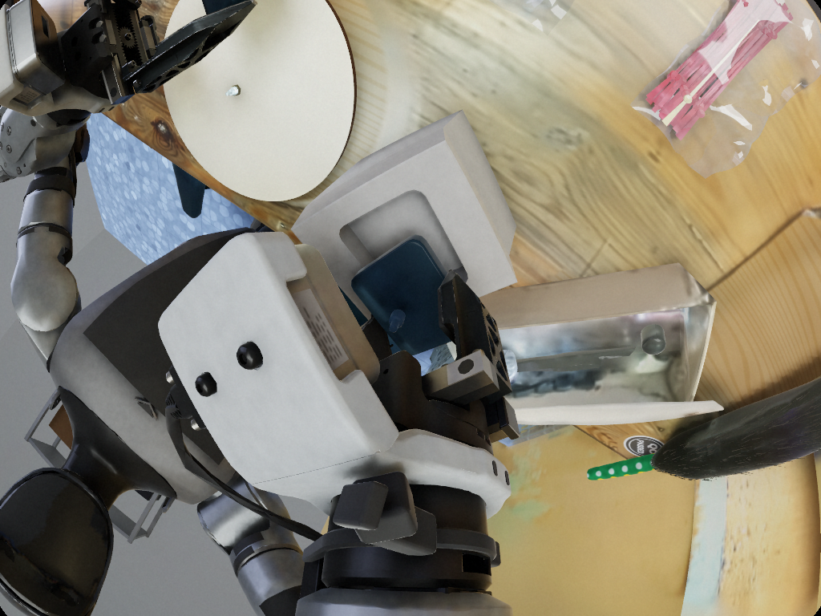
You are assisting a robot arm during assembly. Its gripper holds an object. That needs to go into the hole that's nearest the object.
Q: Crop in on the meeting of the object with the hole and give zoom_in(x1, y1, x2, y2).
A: zoom_in(290, 140, 550, 400)
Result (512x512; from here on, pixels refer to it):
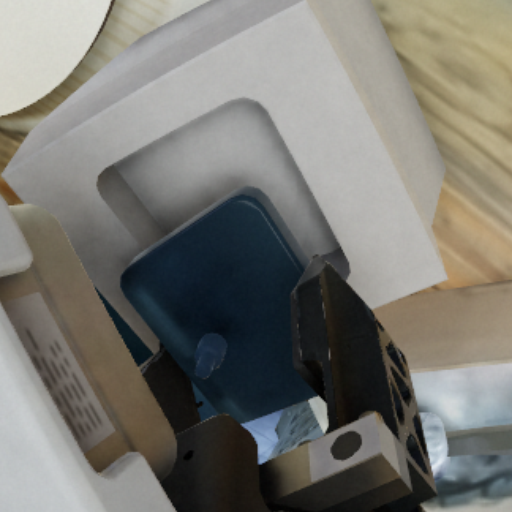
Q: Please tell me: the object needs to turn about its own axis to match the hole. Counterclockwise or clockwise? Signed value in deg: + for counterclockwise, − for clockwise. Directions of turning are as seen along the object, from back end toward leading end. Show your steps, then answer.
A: Across its leading end, its midline runs from (185, 223) to (306, 388)
Matched to the hole, that would run from (196, 217) to (295, 393)
So it's rolled about 7° counterclockwise
So: -7
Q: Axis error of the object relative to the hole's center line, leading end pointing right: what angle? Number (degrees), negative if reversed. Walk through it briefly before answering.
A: Leading end at (248, 309)
30 mm back along its center line: (230, 360)
If it were straight, that would be at (244, 386)
The difference has a component of 15.4 px left
At about 4.11 px/mm, that's 15.4 / 4.11 = 3.7 mm
Its back end leans asin(3.7 / 30) = 7° that way, so its leading end points right
So: 7
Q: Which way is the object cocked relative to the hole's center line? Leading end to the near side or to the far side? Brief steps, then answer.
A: Leading end at (248, 309)
30 mm back along its center line: (230, 360)
If it were straight, that would be at (244, 386)
The difference has a component of 21.7 px to the near side
At about 2.9 px/mm, that's 21.7 / 2.9 = 7.5 mm
Its back end leans asin(7.5 / 30) = 14° that way, so its leading end points to the far side
So: Far side
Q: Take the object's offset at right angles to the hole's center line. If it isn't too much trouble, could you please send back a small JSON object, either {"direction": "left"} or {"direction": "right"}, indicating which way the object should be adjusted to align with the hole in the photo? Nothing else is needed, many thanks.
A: {"direction": "left"}
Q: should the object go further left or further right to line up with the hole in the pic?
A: further left
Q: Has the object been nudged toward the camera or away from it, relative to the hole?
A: Away from it
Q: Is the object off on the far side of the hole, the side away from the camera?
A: Yes
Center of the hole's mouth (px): (230, 227)
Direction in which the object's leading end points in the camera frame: [0.16, -0.44, 0.89]
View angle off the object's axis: 26°
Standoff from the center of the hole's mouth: 11.5 mm
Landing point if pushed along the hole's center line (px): (249, 284)
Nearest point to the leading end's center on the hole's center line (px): (228, 251)
